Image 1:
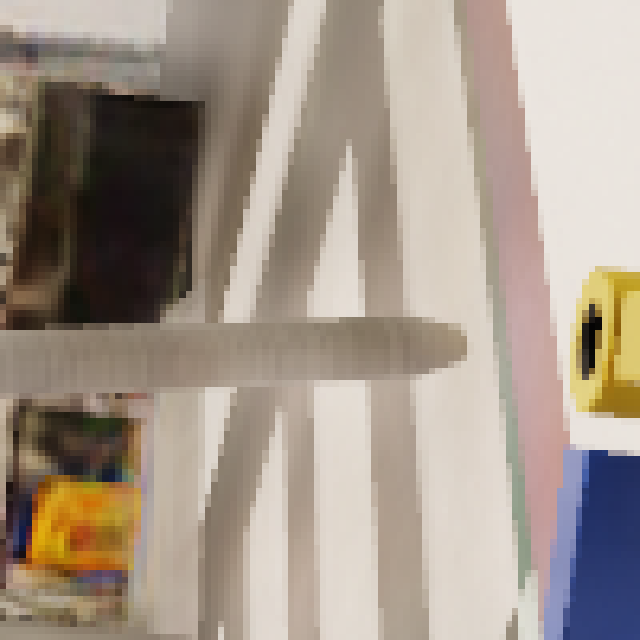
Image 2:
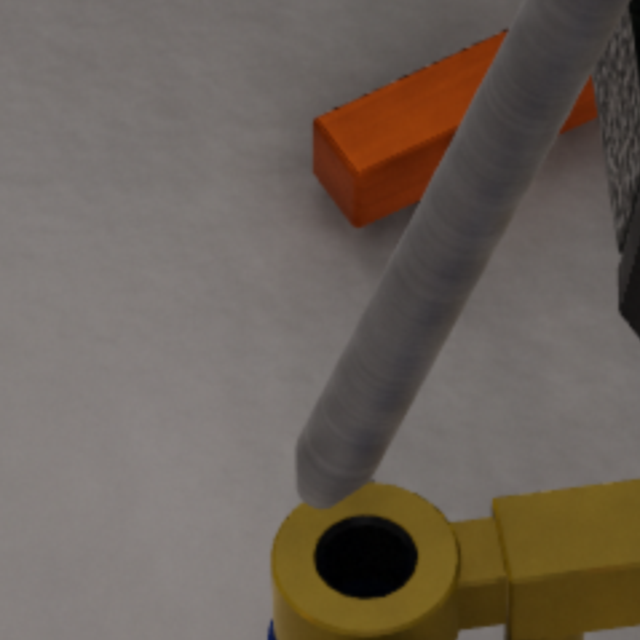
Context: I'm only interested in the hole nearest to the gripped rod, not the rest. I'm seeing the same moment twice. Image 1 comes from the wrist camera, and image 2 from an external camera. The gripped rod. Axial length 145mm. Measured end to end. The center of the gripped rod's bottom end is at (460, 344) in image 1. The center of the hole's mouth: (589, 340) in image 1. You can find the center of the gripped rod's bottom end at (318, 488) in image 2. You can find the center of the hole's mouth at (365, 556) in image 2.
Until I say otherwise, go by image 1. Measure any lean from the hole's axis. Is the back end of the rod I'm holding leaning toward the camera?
Yes.

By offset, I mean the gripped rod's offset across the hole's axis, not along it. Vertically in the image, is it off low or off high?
Low

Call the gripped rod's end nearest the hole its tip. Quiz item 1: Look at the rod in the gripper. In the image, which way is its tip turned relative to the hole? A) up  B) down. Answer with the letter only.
A

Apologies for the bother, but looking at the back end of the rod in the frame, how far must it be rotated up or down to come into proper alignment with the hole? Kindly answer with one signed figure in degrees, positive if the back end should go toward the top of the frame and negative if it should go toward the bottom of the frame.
+8°

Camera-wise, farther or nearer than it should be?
Farther

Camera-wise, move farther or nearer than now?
Nearer
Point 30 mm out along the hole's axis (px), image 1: (274, 302)
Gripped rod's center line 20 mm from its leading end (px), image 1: (263, 353)
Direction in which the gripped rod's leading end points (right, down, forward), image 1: [0.97, -0.02, 0.26]
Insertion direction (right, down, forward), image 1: [0.99, 0.12, 0.01]
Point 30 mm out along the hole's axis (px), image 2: (363, 305)
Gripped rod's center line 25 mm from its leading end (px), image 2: (409, 316)
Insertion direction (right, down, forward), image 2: [-0.02, 0.57, 0.82]
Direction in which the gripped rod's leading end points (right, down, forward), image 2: [-0.28, 0.45, 0.85]
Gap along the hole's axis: 11.5 mm
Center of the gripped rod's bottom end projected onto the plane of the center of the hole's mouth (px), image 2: (320, 581)
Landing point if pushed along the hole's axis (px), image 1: (576, 358)
